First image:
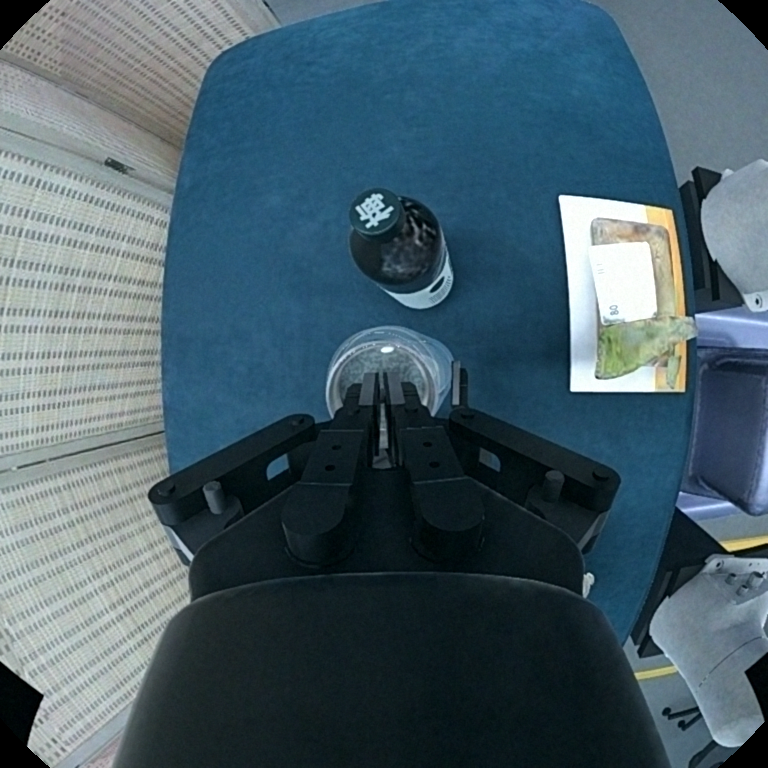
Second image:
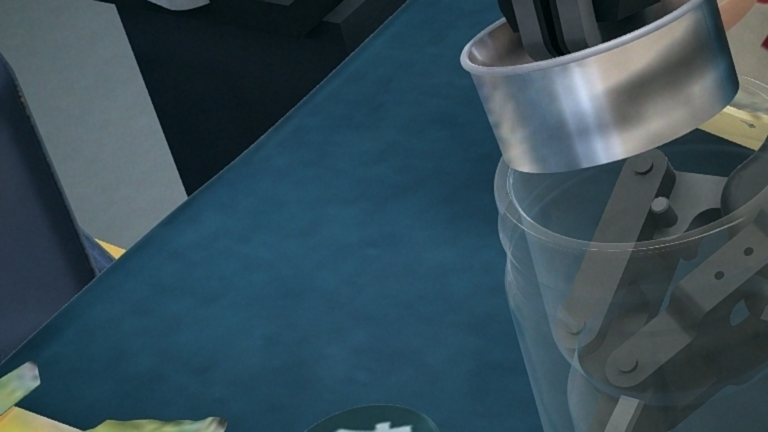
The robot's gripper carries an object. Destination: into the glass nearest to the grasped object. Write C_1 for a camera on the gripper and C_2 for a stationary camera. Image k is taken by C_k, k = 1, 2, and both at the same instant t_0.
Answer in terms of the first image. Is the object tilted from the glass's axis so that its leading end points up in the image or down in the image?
Up
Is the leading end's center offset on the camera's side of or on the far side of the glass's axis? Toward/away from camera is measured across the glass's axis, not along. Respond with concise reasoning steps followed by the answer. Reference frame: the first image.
The first image: leading end at [381, 385], glass at [378, 385]
The second image: leading end at [620, 119], glass at [646, 155]
Let g be the gap along the axis, d the offset away from the first image's camera, and s the offset downward in the first image
s ≈ 0.4 mm
In the first image it looks -1.4 mm out along the axis: 0.27 g + 0.96 d = -1.4
In the second image it looks 7.8 mm out along the axis: 0.82 g - 0.18 d + 0.54 s = 7.8
Solving: g = 8.4 mm, d = -3.8 mm
So: Camera's side
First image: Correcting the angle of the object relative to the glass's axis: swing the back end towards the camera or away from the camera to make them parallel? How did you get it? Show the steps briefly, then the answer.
Leading end at [381, 385]
30 mm back along its center line: [382, 402]
If it were straight, that would be at [364, 391]
The difference has a component of 12.3 px towards the camera
At about 2.24 px/mm, that's 12.3 / 2.24 = 5.5 mm
Its back end leans asin(5.5 / 30) = 11° that way, so its leading end points away from the camera
So: Away
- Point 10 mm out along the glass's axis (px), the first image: [373, 386]
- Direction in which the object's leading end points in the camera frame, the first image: [-0.01, -0.24, 0.97]
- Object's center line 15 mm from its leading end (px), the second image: [596, 48]
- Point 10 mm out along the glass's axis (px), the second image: [637, 113]
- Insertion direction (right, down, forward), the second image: [0.25, 0.79, 0.57]
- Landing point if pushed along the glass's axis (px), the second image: [628, 154]
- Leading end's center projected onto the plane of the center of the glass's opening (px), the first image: [385, 383]
